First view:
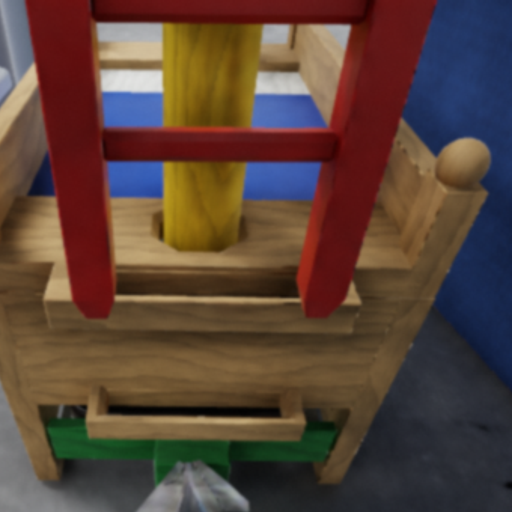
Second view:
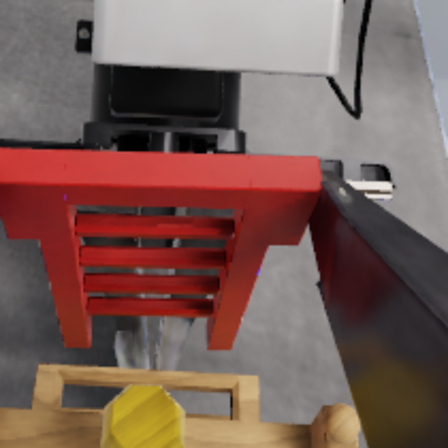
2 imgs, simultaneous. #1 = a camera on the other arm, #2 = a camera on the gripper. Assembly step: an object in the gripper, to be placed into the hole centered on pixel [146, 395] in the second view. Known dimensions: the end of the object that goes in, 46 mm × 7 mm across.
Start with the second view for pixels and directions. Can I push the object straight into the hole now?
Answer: Not yet. Tilt the object's rear end 4° further from the camera, pivoting on its lower end. Shift the object 0.0137 m nearer to the camera. Then push it straight in.
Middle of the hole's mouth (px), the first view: [201, 279]
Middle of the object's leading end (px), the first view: [206, 313]
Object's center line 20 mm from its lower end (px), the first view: [214, 206]
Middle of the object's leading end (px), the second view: [148, 341]
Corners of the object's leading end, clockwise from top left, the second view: [71, 331], [225, 334], [225, 351], [70, 348]
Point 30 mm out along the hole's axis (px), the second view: [149, 356]
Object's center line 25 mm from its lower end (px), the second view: [150, 312]
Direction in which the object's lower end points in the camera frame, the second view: [-0.04, 0.61, 0.79]
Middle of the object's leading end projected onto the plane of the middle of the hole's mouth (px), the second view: [148, 345]
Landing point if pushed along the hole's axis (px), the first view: [205, 324]
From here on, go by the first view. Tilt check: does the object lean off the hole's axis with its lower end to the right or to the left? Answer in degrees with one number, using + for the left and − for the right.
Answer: 0
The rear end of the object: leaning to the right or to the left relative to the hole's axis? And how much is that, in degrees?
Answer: 0°
